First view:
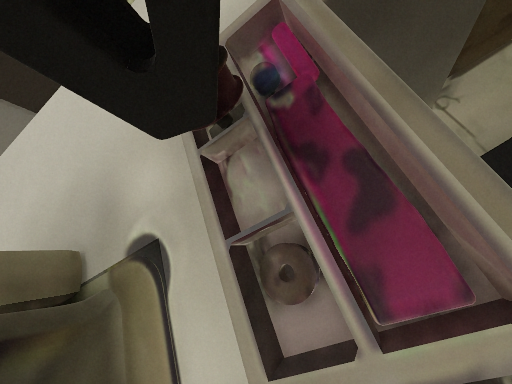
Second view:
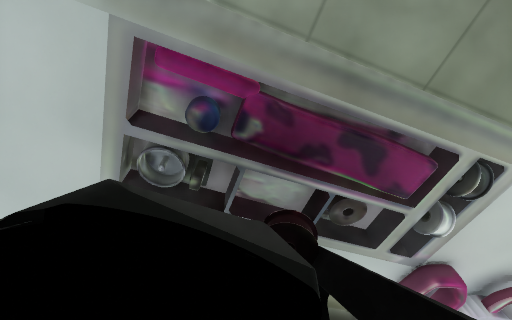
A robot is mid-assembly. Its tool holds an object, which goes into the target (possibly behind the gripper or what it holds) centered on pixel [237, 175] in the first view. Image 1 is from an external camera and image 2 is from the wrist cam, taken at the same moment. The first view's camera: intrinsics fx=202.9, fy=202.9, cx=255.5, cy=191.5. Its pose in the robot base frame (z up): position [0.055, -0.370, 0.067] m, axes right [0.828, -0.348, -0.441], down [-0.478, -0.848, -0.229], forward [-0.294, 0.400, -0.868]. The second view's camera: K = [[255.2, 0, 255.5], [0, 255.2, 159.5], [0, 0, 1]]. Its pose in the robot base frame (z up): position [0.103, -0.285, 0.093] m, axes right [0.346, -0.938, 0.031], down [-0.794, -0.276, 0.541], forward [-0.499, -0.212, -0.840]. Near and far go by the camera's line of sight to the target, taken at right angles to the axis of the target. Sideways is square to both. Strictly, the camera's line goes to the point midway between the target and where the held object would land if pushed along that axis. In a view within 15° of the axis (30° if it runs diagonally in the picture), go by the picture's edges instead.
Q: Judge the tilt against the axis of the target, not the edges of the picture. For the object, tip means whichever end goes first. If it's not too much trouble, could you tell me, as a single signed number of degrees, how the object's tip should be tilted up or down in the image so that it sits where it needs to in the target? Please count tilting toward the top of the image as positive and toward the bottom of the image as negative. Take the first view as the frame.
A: +13°

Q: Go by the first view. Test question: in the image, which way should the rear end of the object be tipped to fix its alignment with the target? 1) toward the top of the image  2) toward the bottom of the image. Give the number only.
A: 2

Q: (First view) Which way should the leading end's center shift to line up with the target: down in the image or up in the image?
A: down

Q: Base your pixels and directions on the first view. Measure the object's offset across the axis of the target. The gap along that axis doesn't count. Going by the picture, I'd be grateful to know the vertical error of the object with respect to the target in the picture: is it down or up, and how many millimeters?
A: Up, 13.5 mm

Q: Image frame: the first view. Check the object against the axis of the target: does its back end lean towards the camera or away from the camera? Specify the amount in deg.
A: away, 11°

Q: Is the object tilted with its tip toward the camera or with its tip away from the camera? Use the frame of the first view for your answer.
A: It's tilted 11° with its tip toward the camera.

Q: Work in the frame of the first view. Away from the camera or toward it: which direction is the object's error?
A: Toward the camera.

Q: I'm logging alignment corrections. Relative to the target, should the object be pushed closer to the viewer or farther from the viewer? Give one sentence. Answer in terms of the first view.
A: It should be pushed farther from the viewer.
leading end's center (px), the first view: (209, 102)
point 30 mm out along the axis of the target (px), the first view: (182, 143)
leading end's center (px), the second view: (288, 234)
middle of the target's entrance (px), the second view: (278, 203)
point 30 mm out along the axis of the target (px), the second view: (286, 256)
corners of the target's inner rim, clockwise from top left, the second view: (245, 168), (332, 193), (305, 232), (226, 213)
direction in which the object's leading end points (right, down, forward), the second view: [0.17, -0.35, 0.92]
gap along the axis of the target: 30.7 mm
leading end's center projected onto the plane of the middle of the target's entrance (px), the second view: (279, 181)
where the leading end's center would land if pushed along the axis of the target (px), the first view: (258, 149)
